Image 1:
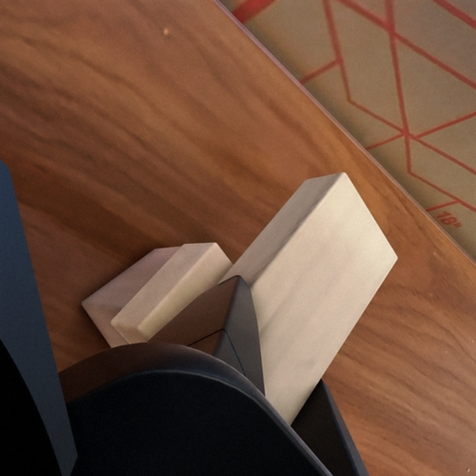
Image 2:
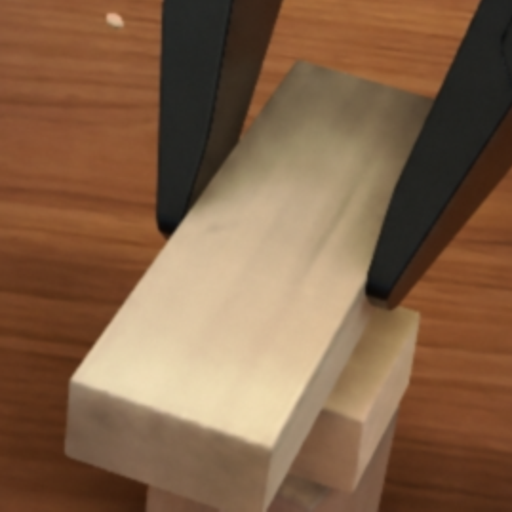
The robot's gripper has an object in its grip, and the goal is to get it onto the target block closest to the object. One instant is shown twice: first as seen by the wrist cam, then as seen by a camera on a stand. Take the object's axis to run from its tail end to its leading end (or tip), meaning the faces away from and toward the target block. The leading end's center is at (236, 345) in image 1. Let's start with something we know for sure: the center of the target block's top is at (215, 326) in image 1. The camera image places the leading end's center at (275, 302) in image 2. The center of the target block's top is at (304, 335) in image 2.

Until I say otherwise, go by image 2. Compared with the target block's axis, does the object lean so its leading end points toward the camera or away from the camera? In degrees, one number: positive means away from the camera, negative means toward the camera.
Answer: 0

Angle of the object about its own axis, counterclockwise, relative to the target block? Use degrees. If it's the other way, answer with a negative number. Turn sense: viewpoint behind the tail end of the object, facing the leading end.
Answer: 1

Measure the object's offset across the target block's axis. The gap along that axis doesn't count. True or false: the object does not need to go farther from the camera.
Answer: True

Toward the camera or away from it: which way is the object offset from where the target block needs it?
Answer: Away

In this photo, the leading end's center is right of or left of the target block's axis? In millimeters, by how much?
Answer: 5.2 mm left

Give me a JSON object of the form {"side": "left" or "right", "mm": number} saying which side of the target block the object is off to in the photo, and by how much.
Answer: {"side": "left", "mm": 5.2}
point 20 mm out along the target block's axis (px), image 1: (268, 335)
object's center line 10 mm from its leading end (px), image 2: (281, 251)
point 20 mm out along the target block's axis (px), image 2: (320, 231)
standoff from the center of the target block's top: 4.0 mm
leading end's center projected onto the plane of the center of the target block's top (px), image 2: (272, 322)
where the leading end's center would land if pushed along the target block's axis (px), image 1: (227, 343)
